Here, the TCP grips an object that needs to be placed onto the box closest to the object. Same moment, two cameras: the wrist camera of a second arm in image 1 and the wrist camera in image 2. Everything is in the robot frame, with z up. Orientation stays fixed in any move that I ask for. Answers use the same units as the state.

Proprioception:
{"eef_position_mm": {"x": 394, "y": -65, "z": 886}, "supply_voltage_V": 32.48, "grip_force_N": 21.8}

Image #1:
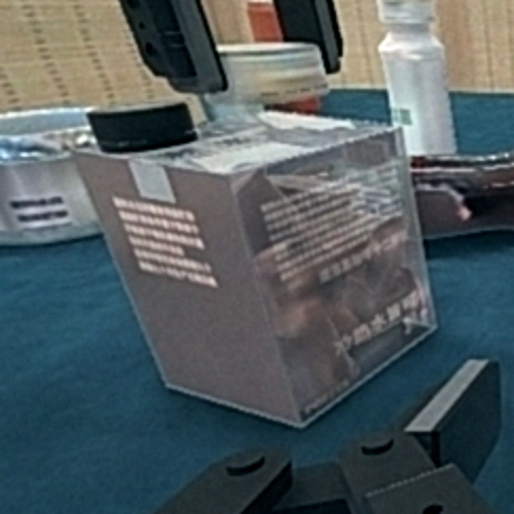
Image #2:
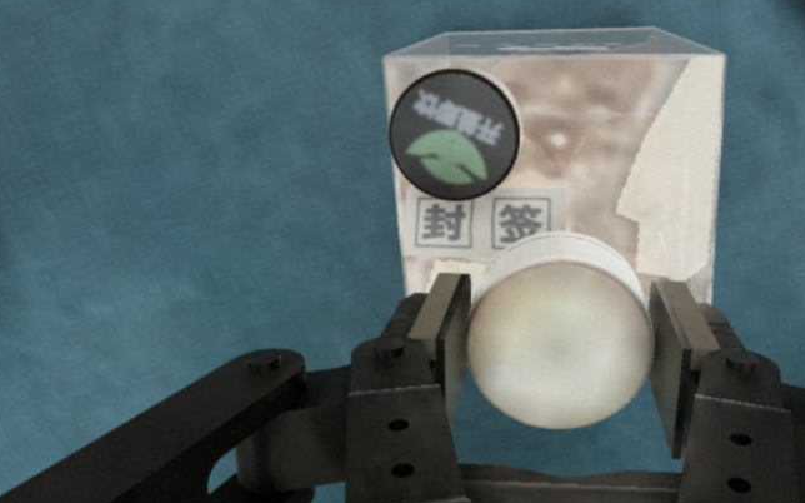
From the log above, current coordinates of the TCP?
{"x": 394, "y": -65, "z": 886}

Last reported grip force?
21.8 N
